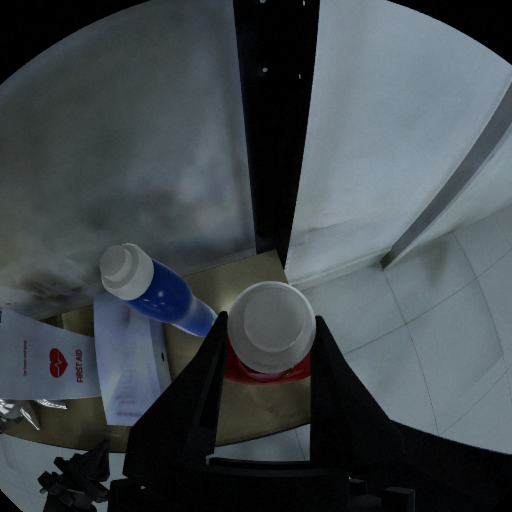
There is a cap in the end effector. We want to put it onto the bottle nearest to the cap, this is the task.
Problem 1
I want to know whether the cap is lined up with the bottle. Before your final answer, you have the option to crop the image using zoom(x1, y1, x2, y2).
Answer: zoom(190, 250, 340, 400)
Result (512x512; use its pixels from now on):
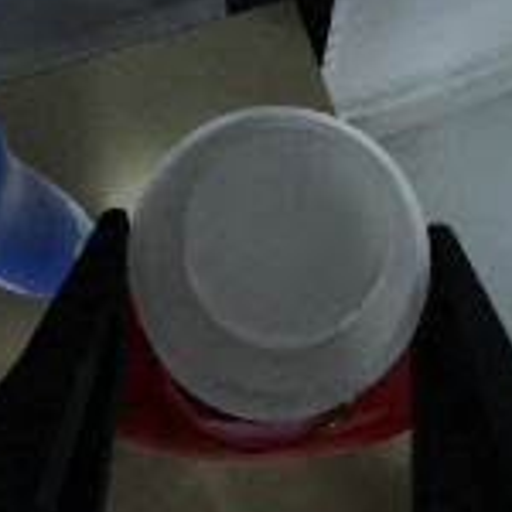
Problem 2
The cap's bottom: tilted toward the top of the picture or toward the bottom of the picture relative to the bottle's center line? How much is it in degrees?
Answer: 4 degrees down
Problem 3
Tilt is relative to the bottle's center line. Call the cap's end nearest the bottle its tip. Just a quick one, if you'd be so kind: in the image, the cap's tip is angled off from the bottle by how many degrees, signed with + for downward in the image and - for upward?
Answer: +4°
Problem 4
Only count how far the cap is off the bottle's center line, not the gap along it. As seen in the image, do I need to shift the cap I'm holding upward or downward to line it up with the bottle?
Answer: downward
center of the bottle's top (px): (257, 350)
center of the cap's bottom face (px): (273, 278)
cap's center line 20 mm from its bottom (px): (280, 251)
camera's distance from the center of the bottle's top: 16.0 cm
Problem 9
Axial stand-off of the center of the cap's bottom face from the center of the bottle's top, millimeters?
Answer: Can't tell exactly when looking along the axis: roughly 20 to 37 mm. A side view would help.
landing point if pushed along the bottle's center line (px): (271, 293)
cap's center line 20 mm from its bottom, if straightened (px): (275, 262)
